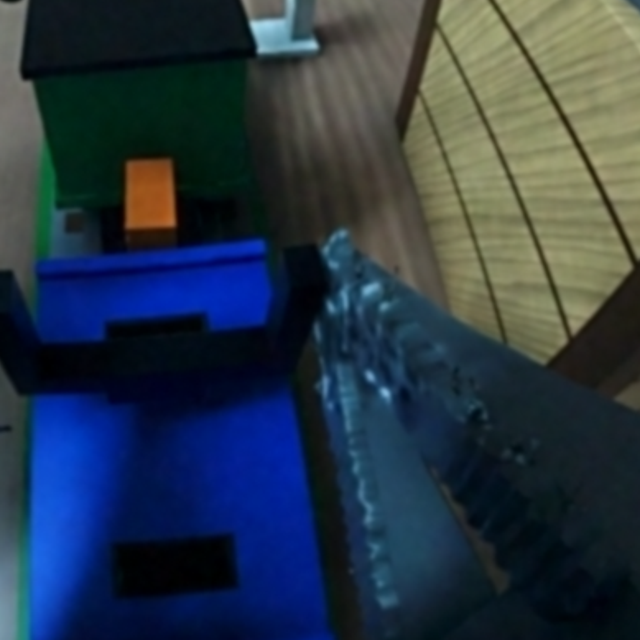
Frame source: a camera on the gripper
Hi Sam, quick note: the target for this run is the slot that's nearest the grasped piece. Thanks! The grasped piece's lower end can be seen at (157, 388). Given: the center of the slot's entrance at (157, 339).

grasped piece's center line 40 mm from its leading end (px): (149, 291)
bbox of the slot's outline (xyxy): [108, 315, 207, 362]
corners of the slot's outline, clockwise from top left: (108, 324), (202, 315), (207, 353), (110, 362)
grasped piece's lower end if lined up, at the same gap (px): (156, 326)
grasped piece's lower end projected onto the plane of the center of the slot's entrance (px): (158, 399)

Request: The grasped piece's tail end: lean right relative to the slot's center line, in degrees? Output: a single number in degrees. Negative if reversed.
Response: 0

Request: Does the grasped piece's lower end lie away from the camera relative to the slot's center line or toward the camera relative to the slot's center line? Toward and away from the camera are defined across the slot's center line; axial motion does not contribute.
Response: toward

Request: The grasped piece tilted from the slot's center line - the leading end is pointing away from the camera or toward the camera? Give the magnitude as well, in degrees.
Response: toward, 1°

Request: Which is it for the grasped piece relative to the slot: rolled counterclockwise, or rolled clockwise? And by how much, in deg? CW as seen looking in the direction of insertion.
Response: 0°
